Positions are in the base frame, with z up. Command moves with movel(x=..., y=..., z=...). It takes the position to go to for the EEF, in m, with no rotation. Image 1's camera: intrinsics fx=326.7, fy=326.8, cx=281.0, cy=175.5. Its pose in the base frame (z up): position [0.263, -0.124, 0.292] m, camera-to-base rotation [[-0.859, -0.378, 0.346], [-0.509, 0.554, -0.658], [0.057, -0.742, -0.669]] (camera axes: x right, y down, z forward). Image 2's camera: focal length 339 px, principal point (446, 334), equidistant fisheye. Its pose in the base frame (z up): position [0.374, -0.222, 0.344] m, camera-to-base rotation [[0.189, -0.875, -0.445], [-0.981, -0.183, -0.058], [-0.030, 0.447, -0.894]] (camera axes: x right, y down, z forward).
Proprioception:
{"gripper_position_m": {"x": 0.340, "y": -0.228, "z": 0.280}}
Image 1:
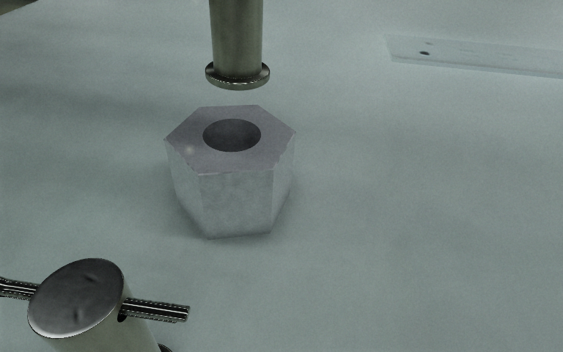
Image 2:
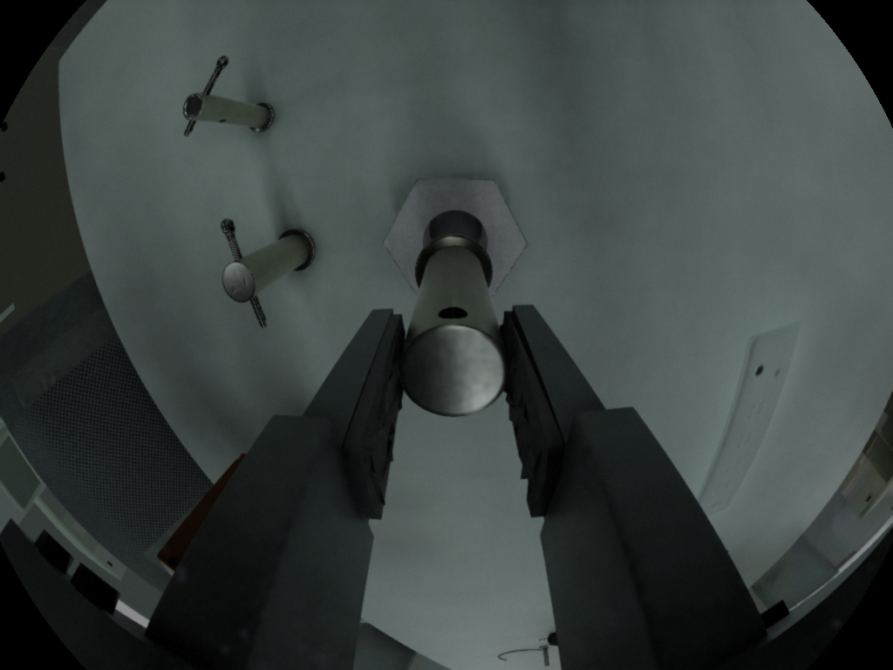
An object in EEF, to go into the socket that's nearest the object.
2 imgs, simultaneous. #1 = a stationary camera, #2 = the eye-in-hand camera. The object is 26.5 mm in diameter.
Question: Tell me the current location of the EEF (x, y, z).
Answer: {"x": 0.340, "y": -0.228, "z": 0.280}

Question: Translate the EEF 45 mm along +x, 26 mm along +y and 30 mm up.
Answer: movel(x=0.385, y=-0.202, z=0.310)
